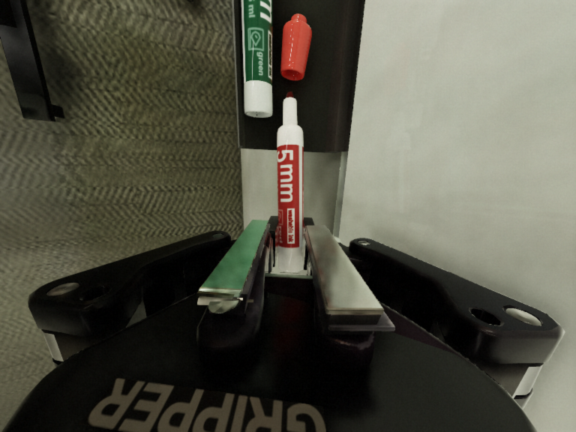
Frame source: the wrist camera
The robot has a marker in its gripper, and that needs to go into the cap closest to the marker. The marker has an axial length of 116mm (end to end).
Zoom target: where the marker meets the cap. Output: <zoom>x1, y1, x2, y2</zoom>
<zoom>240, 30, 350, 140</zoom>
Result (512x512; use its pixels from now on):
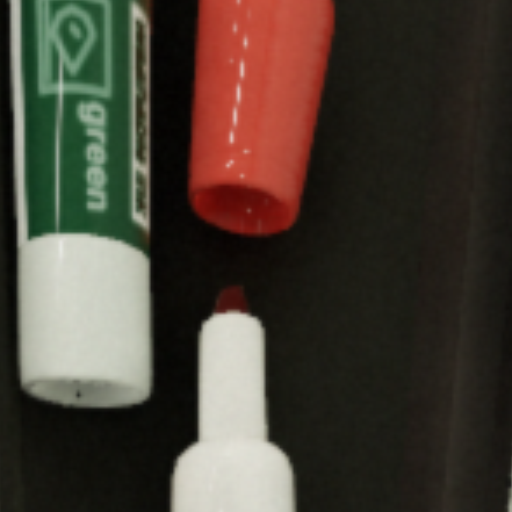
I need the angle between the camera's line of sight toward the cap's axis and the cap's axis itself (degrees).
68°
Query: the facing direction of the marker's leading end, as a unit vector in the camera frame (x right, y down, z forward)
[-0.01, -1.00, -0.09]
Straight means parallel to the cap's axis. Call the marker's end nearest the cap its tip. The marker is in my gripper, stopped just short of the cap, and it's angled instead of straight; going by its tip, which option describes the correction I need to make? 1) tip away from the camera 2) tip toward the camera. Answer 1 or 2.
2
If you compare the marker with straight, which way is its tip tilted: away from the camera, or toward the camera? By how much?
Away from the camera, 10 degrees
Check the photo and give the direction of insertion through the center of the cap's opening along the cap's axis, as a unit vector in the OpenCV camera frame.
[0.13, -0.96, -0.25]
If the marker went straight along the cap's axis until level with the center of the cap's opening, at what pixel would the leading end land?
(243, 193)
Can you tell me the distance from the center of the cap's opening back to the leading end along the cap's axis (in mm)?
11.6 mm
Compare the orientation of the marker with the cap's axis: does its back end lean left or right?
Right
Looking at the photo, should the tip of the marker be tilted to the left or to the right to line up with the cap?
To the right.
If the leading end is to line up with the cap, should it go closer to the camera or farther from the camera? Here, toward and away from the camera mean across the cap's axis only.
Farther
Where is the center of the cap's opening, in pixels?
(242, 210)
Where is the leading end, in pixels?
(231, 289)
